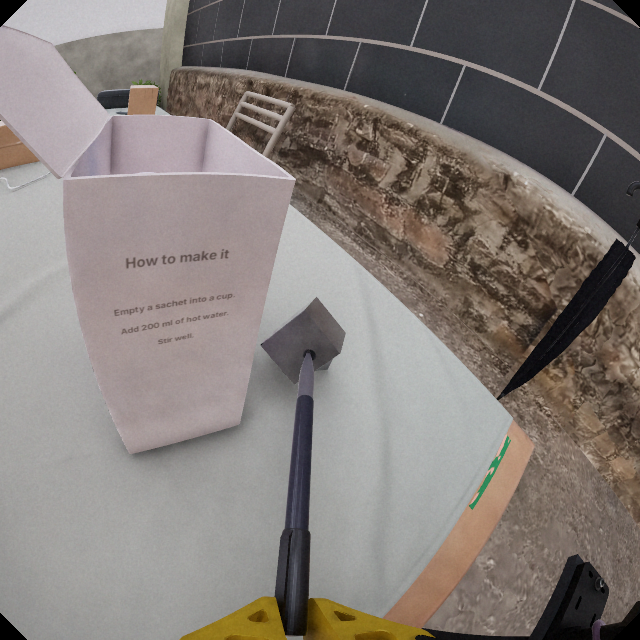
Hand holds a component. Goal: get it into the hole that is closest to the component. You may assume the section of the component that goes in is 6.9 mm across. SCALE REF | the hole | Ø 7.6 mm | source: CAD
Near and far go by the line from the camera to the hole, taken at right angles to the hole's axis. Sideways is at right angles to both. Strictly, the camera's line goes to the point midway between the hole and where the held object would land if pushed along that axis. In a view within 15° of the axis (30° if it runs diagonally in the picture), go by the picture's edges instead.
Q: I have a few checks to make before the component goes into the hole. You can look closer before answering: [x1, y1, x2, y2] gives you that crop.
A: [250, 310, 350, 410]
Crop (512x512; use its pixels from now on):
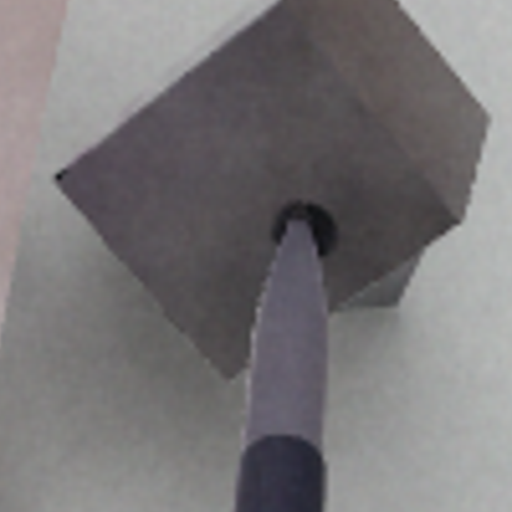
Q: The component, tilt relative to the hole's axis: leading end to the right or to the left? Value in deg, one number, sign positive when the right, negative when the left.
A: -14
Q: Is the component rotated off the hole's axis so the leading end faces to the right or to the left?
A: left
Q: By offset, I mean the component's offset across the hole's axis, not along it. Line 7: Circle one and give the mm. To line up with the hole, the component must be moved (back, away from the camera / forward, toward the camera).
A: Back, away from the camera, 4.6 mm
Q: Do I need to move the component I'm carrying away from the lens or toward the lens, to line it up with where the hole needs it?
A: I need to move it away from the lens.
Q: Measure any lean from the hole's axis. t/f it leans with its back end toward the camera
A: false
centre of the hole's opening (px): (303,233)
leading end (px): (300,204)
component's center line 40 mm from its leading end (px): (281,453)
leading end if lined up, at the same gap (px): (299,242)
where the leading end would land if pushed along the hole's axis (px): (305,195)
